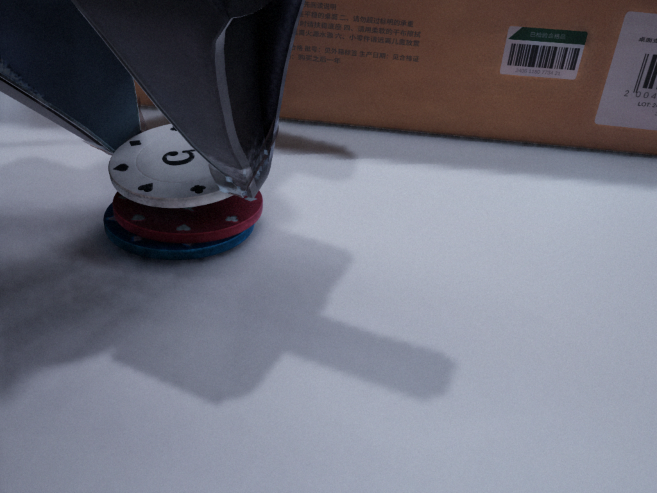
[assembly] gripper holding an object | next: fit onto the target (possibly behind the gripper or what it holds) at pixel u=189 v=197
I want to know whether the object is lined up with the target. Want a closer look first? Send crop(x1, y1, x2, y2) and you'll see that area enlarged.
crop(40, 50, 300, 310)
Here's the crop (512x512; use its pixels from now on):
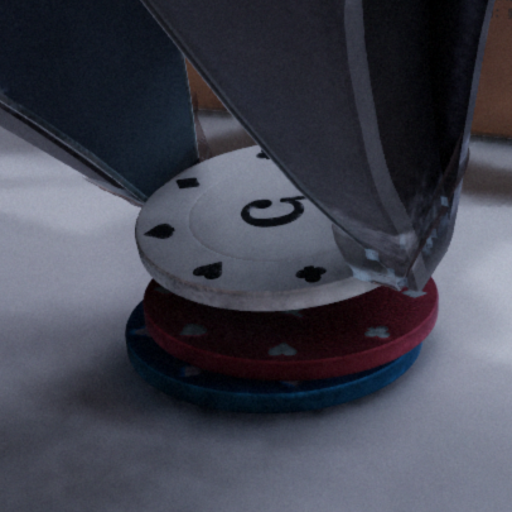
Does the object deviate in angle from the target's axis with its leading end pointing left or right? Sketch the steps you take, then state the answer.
Leading end at (292, 227)
10 mm back along its center line: (280, 159)
If it were straight, that would be at (288, 155)
The difference has a component of 8.4 px left
At about 8.07 px/mm, that's 8.4 / 8.07 = 1.0 mm
Its rear end leans asin(1.0 / 10) = 6° that way, so its leading end points right
So: Right
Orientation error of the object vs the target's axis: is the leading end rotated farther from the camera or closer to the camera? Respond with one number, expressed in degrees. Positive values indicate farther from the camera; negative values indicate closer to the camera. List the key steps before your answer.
Leading end at (292, 227)
10 mm back along its center line: (280, 159)
If it were straight, that would be at (288, 155)
The difference has a component of 3.3 px closer to the camera
At about 2.8 px/mm, that's 3.3 / 2.8 = 1.2 mm
Its rear end leans asin(1.2 / 10) = 7° that way, so its leading end points farther from the camera
So: 7
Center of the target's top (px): (294, 289)
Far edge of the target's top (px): (291, 230)
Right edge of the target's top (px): (439, 286)
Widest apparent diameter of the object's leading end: 302 px
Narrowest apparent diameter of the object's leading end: 151 px
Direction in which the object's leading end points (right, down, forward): [0.00, 0.78, 0.62]
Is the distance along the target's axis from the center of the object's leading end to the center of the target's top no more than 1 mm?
No
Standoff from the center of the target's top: 8.9 mm
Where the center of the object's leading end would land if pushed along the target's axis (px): (294, 288)
